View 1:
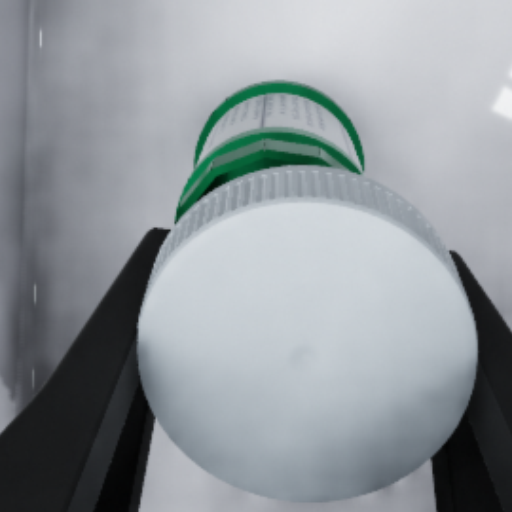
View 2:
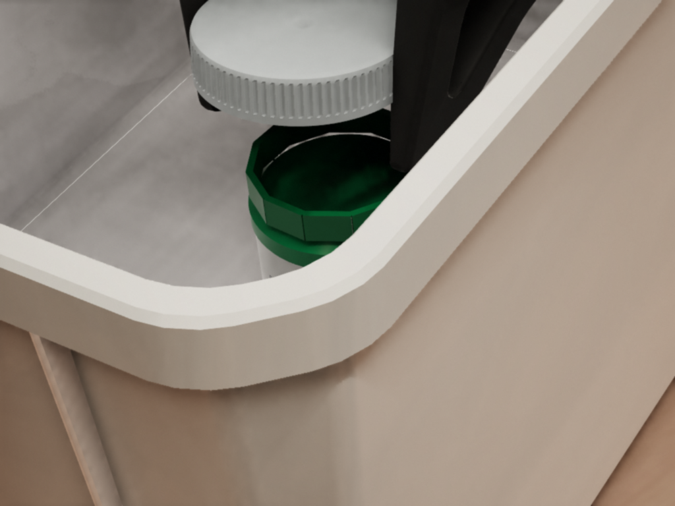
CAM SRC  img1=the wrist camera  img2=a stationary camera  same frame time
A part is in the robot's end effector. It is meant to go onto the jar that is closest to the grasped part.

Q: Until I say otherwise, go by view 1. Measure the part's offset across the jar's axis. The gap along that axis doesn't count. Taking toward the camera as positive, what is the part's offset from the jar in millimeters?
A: 2.0 mm
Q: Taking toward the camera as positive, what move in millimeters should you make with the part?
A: -2.0 mm
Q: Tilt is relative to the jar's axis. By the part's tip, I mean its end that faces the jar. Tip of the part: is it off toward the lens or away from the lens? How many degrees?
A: Toward the lens, 6.4°
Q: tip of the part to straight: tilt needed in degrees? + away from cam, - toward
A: +6.4°
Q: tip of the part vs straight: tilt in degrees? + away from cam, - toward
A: -6.4°
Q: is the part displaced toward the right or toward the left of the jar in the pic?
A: toward the right
